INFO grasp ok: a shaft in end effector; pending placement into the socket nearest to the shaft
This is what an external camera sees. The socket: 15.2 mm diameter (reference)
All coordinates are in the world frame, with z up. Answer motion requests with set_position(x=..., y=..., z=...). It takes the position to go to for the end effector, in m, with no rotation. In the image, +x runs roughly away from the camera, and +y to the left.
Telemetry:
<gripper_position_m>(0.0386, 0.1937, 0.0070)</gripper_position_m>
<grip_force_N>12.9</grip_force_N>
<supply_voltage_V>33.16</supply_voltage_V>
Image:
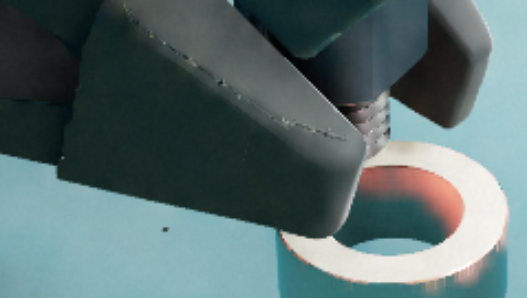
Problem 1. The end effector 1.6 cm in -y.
set_position(x=0.0386, y=0.1777, z=0.0070)
